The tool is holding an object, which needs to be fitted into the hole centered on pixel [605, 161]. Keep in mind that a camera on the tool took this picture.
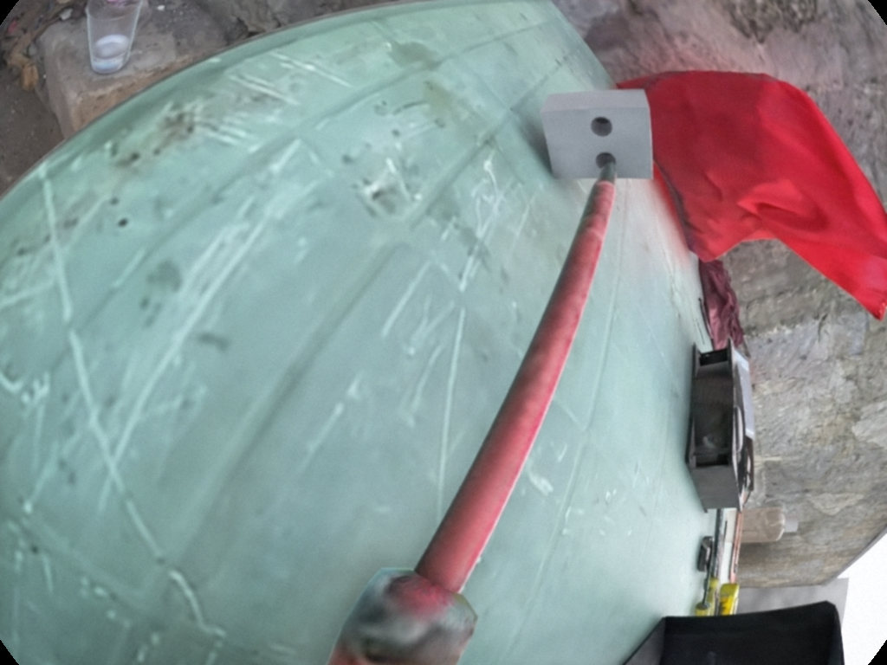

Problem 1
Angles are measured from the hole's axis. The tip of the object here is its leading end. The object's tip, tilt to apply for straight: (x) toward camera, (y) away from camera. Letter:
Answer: x
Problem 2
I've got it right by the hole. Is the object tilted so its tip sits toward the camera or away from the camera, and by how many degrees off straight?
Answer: Tip away from the camera, 2°
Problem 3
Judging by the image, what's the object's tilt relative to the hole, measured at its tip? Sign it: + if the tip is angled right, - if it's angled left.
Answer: 6°
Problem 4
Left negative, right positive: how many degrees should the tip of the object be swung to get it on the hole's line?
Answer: -6°
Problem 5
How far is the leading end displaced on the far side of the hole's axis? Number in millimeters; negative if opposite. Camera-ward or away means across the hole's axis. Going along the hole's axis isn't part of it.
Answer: -7.9
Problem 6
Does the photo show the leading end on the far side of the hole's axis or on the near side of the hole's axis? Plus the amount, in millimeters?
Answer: near side, 7.9 mm
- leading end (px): (611, 165)
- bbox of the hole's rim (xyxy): [595, 152, 616, 170]
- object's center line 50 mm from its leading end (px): (589, 236)
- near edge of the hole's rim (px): (606, 152)
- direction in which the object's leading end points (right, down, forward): [0.46, -0.73, 0.50]
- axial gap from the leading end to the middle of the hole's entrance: 18.6 mm
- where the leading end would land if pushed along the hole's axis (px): (611, 146)
